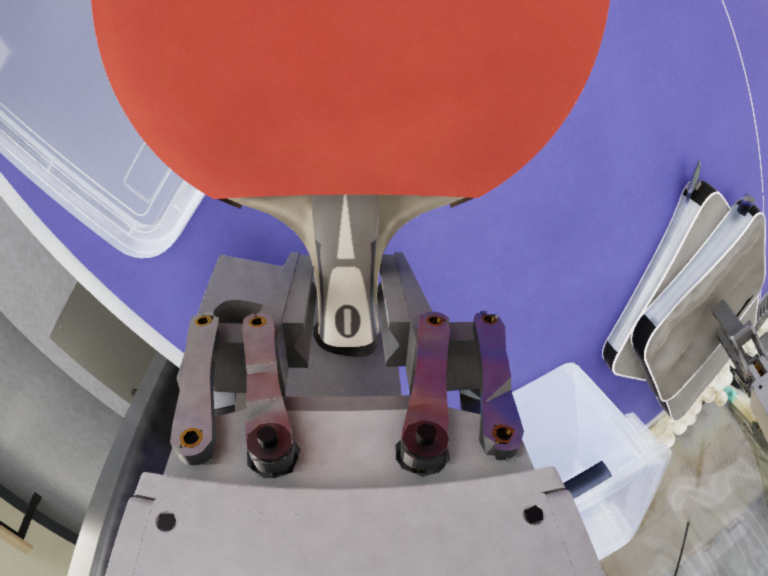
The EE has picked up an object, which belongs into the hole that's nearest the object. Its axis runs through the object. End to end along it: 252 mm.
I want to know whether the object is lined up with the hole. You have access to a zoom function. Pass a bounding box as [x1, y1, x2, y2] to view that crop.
[200, 110, 470, 380]
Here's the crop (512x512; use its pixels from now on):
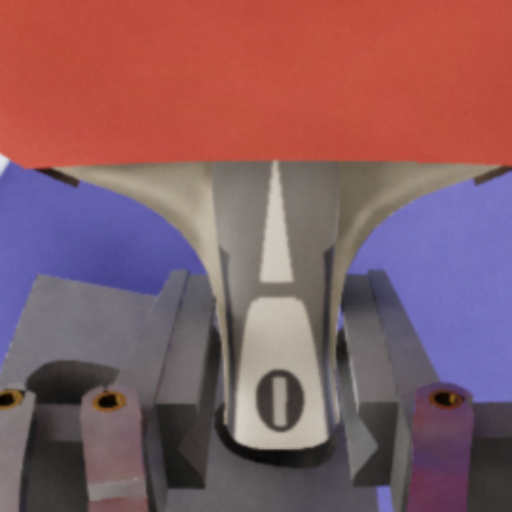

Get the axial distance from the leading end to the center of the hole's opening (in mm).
6.4 mm

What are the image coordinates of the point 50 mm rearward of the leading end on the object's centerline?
(278, 309)

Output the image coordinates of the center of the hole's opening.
(276, 429)

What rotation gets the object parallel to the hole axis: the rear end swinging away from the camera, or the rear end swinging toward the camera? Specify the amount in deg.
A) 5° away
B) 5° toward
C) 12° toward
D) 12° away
D

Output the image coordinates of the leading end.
(281, 416)

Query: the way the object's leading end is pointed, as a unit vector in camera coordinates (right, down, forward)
[-0.06, 0.62, 0.78]

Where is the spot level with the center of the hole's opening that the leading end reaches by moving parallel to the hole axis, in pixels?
(276, 429)

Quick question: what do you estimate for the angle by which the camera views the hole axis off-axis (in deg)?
41°

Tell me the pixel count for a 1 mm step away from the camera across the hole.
2.4
